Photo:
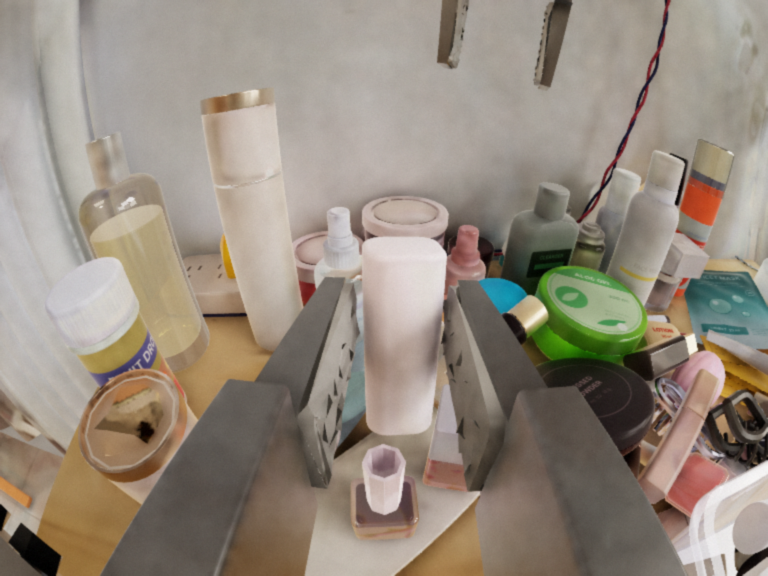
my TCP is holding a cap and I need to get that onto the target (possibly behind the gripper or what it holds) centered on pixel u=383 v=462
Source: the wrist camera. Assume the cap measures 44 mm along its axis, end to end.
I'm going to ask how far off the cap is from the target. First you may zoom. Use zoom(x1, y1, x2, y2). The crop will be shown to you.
zoom(170, 170, 570, 570)
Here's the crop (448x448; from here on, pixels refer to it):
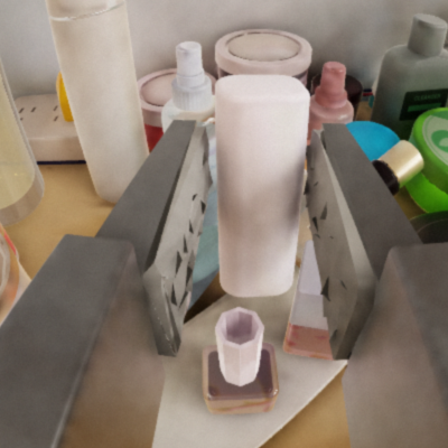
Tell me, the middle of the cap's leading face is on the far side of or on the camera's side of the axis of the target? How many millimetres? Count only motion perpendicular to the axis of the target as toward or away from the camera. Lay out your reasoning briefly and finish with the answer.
Lower end at [255, 272], target at [239, 327]
Gap along the axis ≈ 31.2 mm
Pushed straight on, it lands at [252, 328]
Its miss has a component of 0.8 px towards the camera
Scale that way ≈ 2.98 px/mm
Offset = 0.8 / 2.98 = 0.3 mm
=> Camera's side, 0.3 mm
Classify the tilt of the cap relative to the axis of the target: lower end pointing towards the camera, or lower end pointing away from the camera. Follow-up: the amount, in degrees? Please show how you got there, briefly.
Lower end at [255, 272]
30 mm back along its center line: [259, 153]
If it were straight, that would be at [259, 175]
The difference has a component of 25.9 px away from the camera
At about 3.61 px/mm, that's 25.9 / 3.61 = 7.2 mm
Its top leans asin(7.2 / 30) = 14° that way, so its lower end points towards the camera
=> Towards, 14°
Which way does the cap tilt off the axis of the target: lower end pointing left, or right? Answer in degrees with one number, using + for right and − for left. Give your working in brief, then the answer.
Lower end at [255, 272]
30 mm back along its center line: [259, 153]
If it were straight, that would be at [259, 175]
The difference has a component of 0.3 px right
At about 5.56 px/mm, that's 0.3 / 5.56 = 0.1 mm
Its top leans asin(0.1 / 30) = 0° that way
=> 0
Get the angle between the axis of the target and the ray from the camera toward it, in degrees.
25°
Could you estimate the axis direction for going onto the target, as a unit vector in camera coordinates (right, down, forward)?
[0.00, 0.81, 0.58]
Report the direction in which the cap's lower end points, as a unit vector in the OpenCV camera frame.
[0.00, 0.93, 0.37]
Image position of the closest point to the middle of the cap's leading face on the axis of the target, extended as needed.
[238, 271]
